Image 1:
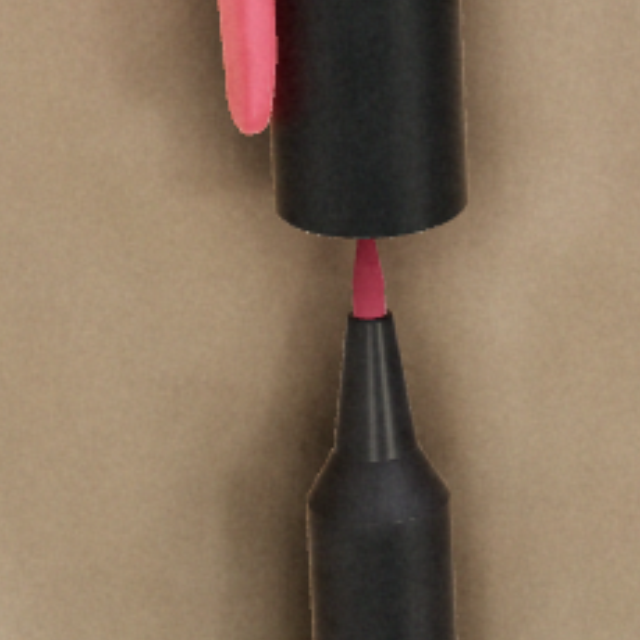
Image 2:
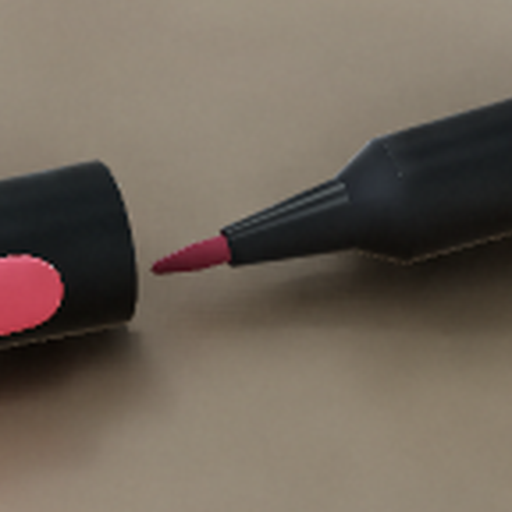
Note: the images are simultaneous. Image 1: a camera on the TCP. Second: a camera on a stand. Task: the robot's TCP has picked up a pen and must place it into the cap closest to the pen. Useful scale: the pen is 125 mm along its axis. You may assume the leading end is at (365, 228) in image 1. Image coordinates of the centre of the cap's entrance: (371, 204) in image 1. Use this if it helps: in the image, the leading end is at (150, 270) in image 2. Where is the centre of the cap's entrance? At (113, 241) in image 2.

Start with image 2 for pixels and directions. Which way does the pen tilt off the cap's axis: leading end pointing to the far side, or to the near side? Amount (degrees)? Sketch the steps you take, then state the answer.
Leading end at (150, 270)
20 mm back along its center line: (443, 185)
If it were straight, that would be at (443, 210)
The difference has a component of 6.6 px to the near side
At about 5.42 px/mm, that's 6.6 / 5.42 = 1.2 mm
Its rear end leans asin(1.2 / 20) = 3° that way, so its leading end points to the far side
Answer: far side, 3°
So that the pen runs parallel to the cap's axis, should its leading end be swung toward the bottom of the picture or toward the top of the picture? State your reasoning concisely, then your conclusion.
Leading end at (150, 270)
20 mm back along its center line: (443, 185)
If it were straight, that would be at (443, 210)
The difference has a component of 24.9 px toward the top of the picture
At about 15.25 px/mm, that's 24.9 / 15.25 = 1.6 mm
Its rear end leans asin(1.6 / 20) = 5° that way, so its leading end points toward the bottom of the picture
Answer: up
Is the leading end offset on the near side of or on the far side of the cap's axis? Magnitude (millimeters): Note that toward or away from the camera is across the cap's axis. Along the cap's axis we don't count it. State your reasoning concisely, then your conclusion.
Image 2: leading end at (150, 270), cap at (113, 241)
Image 1: leading end at (365, 228), cap at (371, 204)
Let g be the gap along the axis, d the offset away from image 2's camera, and s the offset downward in image 2
s ≈ 2.3 mm
In image 2 it looks 2.0 mm out along the axis: 0.97 g - 0.24 d = 2.0
In image 1 it looks -0.4 mm across the axis (right is positive): 0.79 d - 0.61 s = -0.4
Solving: g = 2.4 mm, d = 1.3 mm
Answer: far side, 1.3 mm
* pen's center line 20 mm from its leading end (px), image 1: (381, 554)
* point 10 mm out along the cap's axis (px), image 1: (379, 368)
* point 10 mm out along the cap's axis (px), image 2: (261, 211)
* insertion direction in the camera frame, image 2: [-0.97, 0.21, -0.10]
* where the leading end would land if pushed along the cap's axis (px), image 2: (115, 277)
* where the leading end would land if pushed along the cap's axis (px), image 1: (363, 188)
